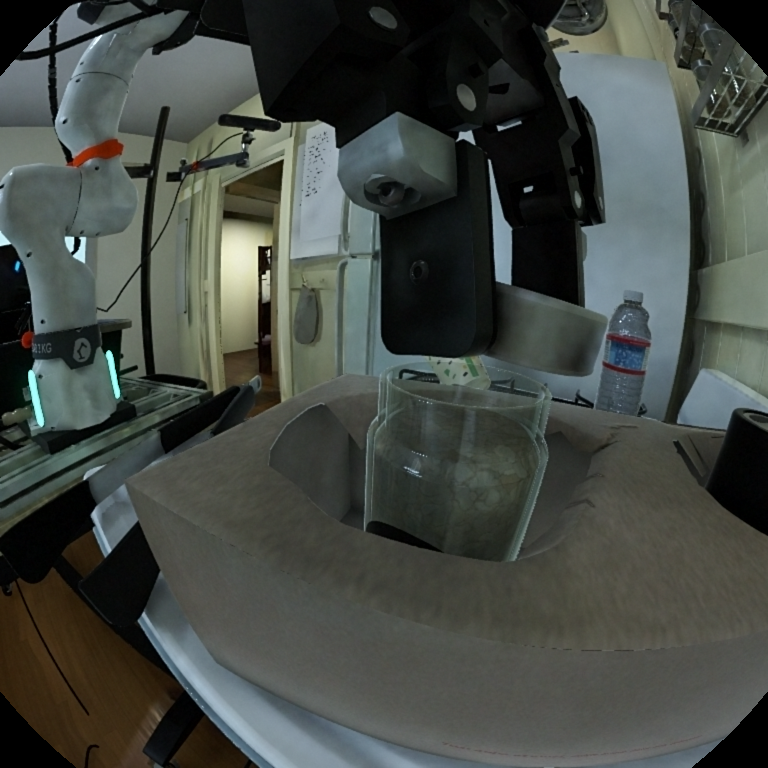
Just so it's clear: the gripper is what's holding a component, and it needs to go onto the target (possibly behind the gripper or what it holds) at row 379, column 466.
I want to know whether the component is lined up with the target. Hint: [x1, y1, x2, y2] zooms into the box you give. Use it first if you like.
[270, 110, 670, 510]
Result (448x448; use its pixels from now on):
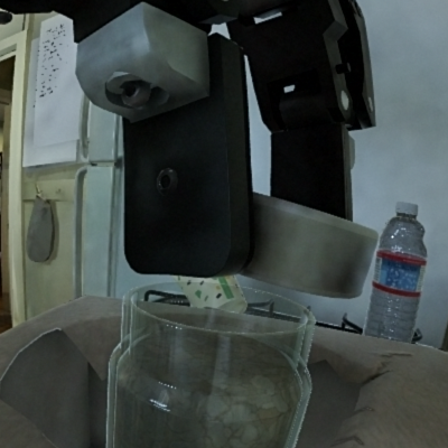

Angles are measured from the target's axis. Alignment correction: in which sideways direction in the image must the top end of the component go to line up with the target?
Left

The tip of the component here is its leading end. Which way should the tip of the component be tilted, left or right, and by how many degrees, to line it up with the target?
Right, 8.9 degrees

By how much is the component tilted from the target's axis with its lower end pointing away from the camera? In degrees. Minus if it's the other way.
2.9

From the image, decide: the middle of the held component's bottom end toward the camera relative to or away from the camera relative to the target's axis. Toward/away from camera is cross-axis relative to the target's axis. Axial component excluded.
Away
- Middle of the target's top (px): x=220, y=302
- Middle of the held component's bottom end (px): x=260, y=257
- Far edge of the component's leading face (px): x=259, y=243
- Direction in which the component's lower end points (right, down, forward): [-0.18, 0.91, 0.36]
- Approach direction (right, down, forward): [-0.05, 0.96, 0.28]
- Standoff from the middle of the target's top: 9.0 mm
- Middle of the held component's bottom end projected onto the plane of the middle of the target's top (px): x=255, y=299
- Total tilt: 9.3 degrees
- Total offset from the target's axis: 9.6 mm
